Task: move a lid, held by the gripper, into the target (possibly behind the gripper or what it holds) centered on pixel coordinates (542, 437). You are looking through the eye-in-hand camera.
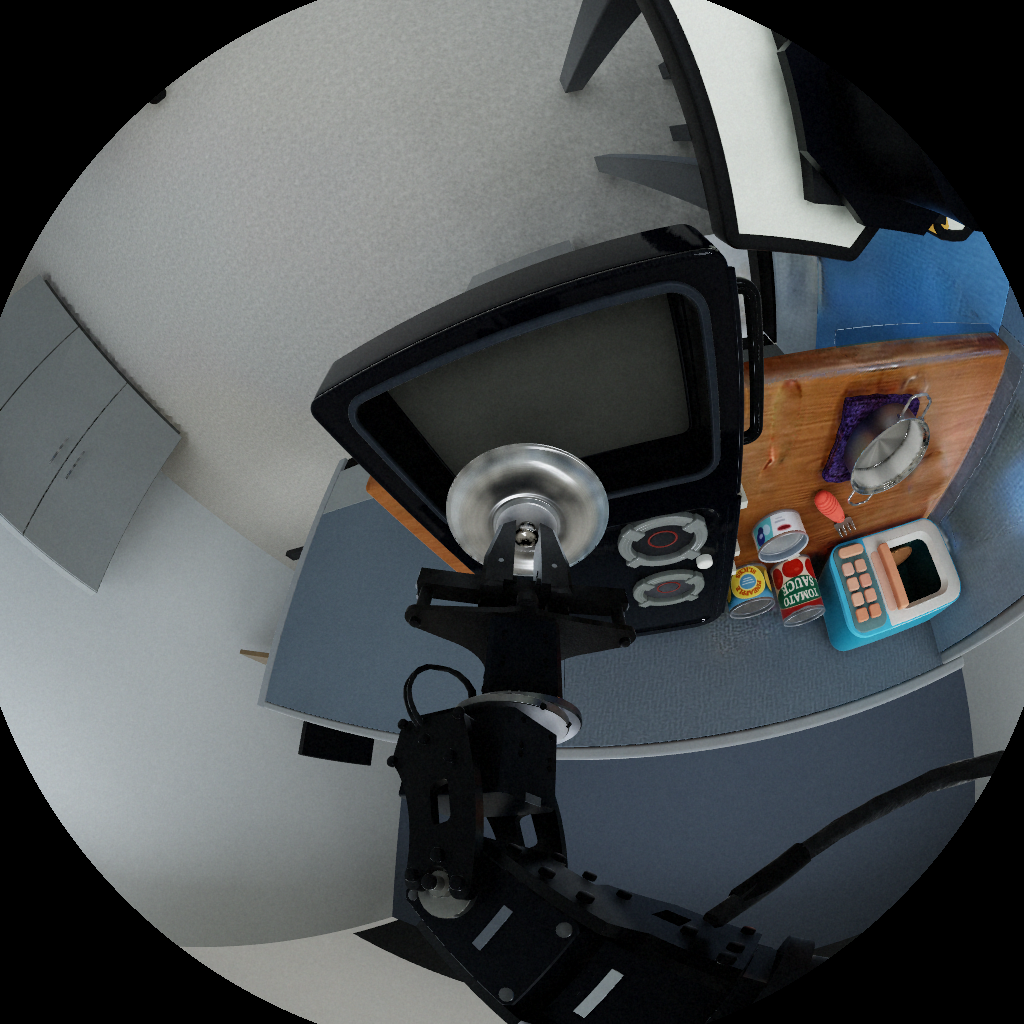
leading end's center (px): (527, 517)
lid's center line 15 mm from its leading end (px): (526, 533)
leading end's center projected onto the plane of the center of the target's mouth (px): (529, 458)
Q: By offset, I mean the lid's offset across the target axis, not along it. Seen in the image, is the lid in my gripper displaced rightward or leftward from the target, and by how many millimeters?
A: Leftward, 8.0 mm
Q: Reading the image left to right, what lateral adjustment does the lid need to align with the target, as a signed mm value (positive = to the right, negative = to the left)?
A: +8.0 mm
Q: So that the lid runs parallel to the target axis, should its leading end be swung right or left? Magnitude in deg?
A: right, 1 deg
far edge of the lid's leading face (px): (526, 575)
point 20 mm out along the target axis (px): (542, 460)
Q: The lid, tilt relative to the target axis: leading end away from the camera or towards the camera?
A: away
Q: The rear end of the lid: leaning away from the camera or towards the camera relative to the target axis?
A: towards
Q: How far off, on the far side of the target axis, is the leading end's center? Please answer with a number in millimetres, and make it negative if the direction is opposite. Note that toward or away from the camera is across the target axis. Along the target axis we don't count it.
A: 19.2
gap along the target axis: 47.8 mm
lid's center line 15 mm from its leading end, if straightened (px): (526, 538)
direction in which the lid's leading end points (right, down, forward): [0.05, -0.58, 0.81]
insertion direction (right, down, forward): [0.06, -0.81, 0.59]
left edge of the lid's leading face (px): (446, 515)
